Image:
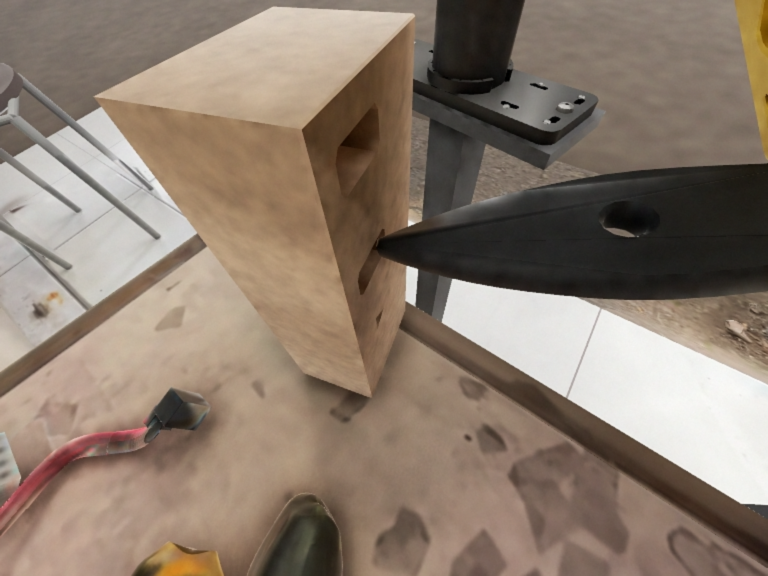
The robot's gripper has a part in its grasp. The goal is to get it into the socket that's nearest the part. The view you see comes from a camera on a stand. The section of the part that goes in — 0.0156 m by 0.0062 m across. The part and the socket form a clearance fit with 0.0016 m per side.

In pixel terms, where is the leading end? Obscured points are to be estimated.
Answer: [378, 247]
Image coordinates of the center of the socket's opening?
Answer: [372, 261]
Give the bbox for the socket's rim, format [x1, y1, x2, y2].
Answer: [356, 224, 385, 298]
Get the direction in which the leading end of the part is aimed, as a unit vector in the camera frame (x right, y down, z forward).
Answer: [-0.96, 0.02, 0.29]
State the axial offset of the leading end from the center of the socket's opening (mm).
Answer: 1
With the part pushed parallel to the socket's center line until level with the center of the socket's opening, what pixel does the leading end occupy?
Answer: [373, 246]
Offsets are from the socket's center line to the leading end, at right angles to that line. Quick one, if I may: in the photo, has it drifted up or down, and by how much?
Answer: Up, 4 mm
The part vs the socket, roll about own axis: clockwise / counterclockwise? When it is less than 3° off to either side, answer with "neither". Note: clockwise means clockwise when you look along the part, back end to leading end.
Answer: counterclockwise
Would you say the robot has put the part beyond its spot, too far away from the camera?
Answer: No
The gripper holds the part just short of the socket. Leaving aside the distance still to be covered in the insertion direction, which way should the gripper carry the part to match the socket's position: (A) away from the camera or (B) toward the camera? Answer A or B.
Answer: A
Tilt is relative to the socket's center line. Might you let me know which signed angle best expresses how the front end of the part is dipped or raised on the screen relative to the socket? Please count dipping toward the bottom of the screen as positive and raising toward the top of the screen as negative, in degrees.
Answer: +16°
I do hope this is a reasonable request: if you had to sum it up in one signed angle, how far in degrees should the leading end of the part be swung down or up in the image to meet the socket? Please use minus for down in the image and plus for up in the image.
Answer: +16°
